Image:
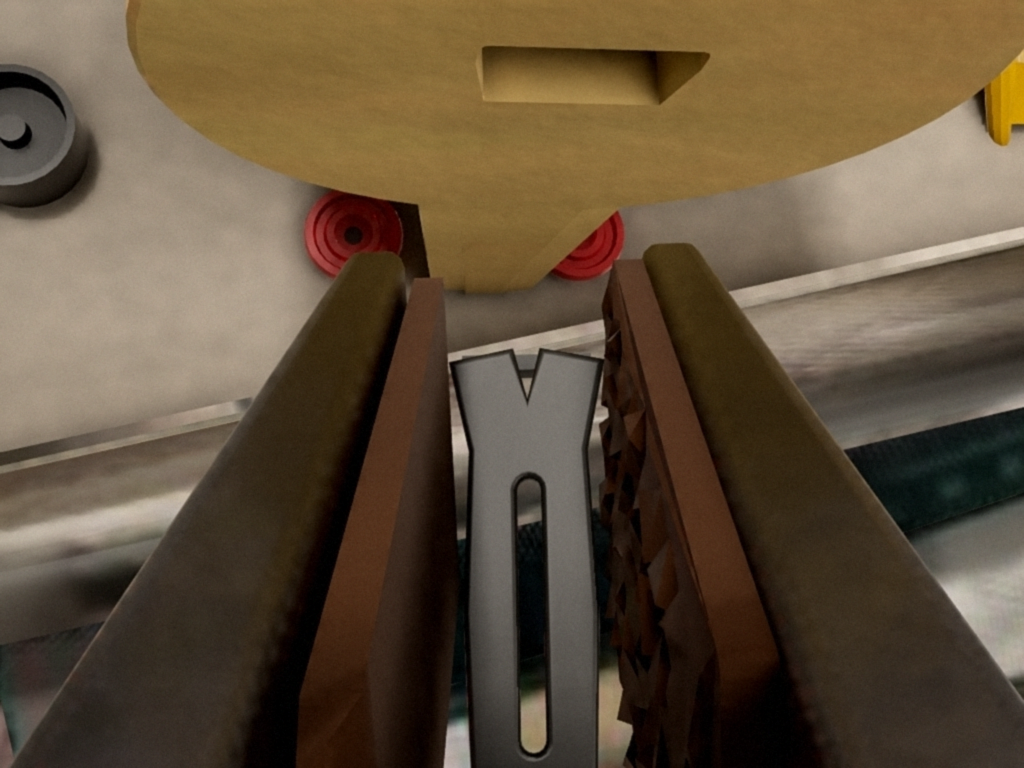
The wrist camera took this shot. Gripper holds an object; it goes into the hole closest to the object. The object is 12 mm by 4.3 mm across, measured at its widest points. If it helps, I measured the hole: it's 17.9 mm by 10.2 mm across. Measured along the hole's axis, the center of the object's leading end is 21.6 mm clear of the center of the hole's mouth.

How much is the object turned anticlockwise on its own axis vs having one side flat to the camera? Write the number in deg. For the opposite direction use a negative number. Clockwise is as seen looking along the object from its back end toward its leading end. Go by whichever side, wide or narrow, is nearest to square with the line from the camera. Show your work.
Across its leading end, its midline runs from (449, 355) to (603, 352)
Square to the camera, that would run from (449, 355) to (603, 352)
So it's rolled about 0°
Answer: 0
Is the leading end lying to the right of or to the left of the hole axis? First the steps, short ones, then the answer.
Leading end at (526, 353), hole at (584, 77)
Gap along the axis ≈ 21.6 mm
Pushed straight in, it lands at (516, 92)
Its miss has a component of 69.2 px to the left
Scale that way ≈ 12.46 px/mm
Offset = 69.2 / 12.46 = 5.6 mm
Answer: left
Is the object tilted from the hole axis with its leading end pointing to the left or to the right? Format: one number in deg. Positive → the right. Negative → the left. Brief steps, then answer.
Leading end at (526, 353)
30 mm back along its center line: (534, 753)
If it were straight, that would be at (542, 750)
The difference has a component of 7.3 px to the left
At about 13.61 px/mm, that's 7.3 / 13.61 = 0.5 mm
Its back end leans asin(0.5 / 30) = 1° that way, so its leading end points to the right
Answer: 1
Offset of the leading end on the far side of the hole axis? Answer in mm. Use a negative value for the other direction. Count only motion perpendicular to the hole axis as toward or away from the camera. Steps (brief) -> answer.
Leading end at (526, 353), hole at (584, 77)
Gap along the axis ≈ 21.6 mm
Pushed straight in, it lands at (516, 92)
Its miss has a component of 11.6 px further from the camera
Scale that way ≈ 5.13 px/mm
Offset = 11.6 / 5.13 = 2.3 mm
Answer: 2.3
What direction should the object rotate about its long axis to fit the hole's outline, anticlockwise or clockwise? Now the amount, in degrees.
clockwise, 9 deg
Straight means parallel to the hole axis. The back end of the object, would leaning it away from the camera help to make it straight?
Yes
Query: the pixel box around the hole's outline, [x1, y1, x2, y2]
[475, 46, 706, 105]
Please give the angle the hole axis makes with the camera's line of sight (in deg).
66 deg
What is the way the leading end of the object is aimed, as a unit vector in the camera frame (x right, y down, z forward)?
[-0.02, -0.97, 0.22]
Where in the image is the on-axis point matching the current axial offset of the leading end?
(598, 344)
